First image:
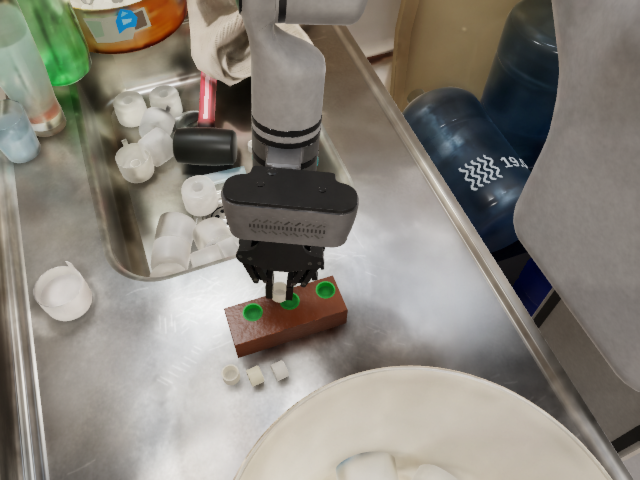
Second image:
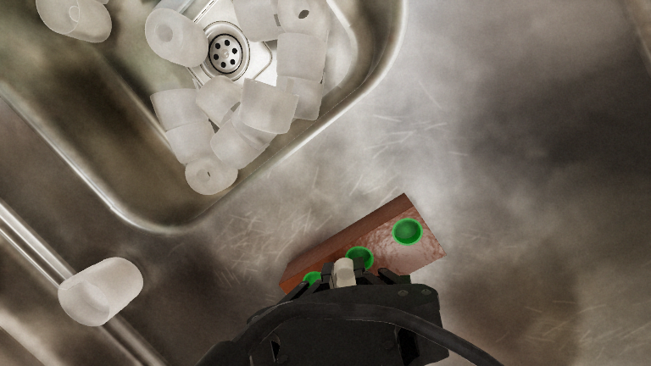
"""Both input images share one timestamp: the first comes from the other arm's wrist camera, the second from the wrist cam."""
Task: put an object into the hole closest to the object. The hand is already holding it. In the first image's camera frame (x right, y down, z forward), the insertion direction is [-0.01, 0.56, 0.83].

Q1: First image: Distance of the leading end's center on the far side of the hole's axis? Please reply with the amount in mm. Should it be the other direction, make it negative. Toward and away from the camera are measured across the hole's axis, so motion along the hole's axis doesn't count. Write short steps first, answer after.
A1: The first image: leading end at [279, 296], hole at [289, 300]
The second image: leading end at [345, 268], hole at [359, 259]
Let g be the gap along the axis, d the offset away from the first image's camera, and s the offset to the right in the first image
s ≈ -10.8 mm
In the first image it looks 6.1 mm out along the axis: 0.47 g + 0.88 d + 0.02 s = 6.1
In the second image it looks 7.0 mm out along the axis: 0.53 g - 0.81 d - 0.26 s = 7.0
Solving: g = 10.4 mm, d = 1.6 mm
So: 1.6

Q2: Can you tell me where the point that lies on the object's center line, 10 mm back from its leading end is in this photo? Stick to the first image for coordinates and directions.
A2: [279, 290]

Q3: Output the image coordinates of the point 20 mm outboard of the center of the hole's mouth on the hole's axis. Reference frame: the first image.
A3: [288, 292]

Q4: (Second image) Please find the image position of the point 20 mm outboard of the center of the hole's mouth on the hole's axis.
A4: [360, 274]

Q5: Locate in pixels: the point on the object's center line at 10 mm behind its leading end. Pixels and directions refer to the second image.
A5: [345, 275]

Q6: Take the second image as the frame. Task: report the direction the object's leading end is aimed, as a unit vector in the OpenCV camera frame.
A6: [0.08, -0.12, 0.99]

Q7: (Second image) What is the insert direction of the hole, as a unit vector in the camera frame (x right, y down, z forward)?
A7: [0.11, -0.25, 0.96]

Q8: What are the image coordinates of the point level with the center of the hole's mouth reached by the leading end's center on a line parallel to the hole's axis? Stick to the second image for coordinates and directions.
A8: [345, 261]

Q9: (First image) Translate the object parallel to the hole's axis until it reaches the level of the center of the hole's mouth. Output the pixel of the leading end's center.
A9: [279, 300]
